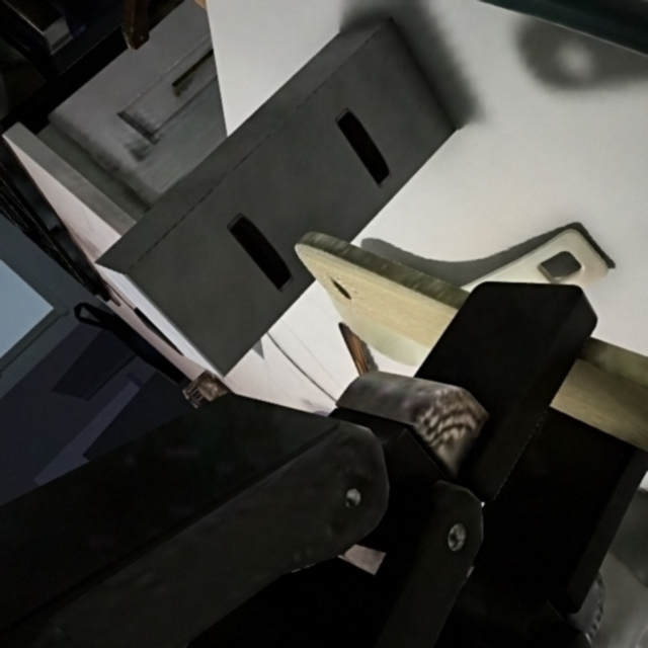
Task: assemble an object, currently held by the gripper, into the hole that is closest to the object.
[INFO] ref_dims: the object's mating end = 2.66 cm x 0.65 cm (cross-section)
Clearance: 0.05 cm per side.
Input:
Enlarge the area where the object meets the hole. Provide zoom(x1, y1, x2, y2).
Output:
zoom(100, 60, 500, 460)
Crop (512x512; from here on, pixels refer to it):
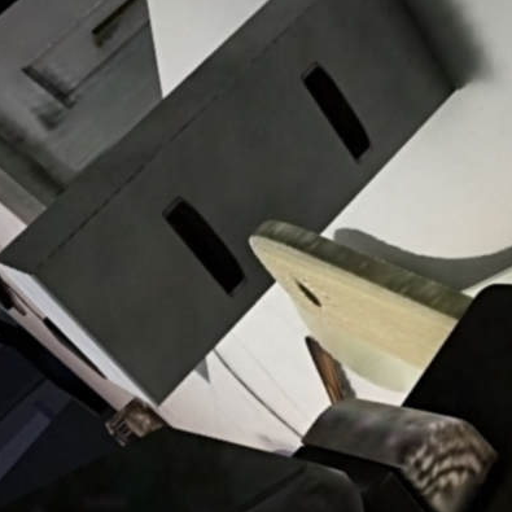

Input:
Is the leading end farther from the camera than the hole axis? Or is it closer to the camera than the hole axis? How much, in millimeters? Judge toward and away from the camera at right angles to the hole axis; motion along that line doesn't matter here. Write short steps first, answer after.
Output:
Leading end at [274, 260], hole at [207, 246]
Gap along the axis ≈ 29.6 mm
Pushed straight in, it lands at [216, 249]
Its miss has a component of 9.2 px farther from the camera
Scale that way ≈ 3.44 px/mm
Offset = 9.2 / 3.44 = 2.7 mm
=> Farther, 2.7 mm

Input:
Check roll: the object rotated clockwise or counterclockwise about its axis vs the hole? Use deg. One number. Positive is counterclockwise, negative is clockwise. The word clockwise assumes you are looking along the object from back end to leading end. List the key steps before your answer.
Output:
Across its leading end, its midline runs from [265, 269] to [283, 251]
Matched to the hole, that would run from [265, 268] to [283, 251]
So it's rolled about 0°
=> 0

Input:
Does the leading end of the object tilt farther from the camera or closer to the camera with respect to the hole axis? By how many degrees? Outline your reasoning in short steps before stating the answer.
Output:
Leading end at [274, 260]
50 mm back along its center line: [391, 307]
If it were straight, that would be at [410, 287]
The difference has a component of 13.9 px closer to the camera
At about 4.17 px/mm, that's 13.9 / 4.17 = 3.3 mm
Its back end leans asin(3.3 / 50) = 4° that way, so its leading end points farther from the camera
=> Farther, 4°

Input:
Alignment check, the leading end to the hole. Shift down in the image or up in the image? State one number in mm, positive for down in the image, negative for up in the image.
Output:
-0.2

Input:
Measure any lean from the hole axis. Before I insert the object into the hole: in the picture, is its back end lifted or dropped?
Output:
Dropped

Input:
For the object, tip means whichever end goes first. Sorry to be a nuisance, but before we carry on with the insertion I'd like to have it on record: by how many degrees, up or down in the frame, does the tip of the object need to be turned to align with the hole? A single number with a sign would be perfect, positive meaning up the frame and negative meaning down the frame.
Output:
-5°
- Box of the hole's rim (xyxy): [166, 202, 243, 291]
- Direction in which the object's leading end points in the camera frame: [-0.44, -0.25, 0.86]
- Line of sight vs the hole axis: 27°
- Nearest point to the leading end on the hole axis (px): [264, 257]
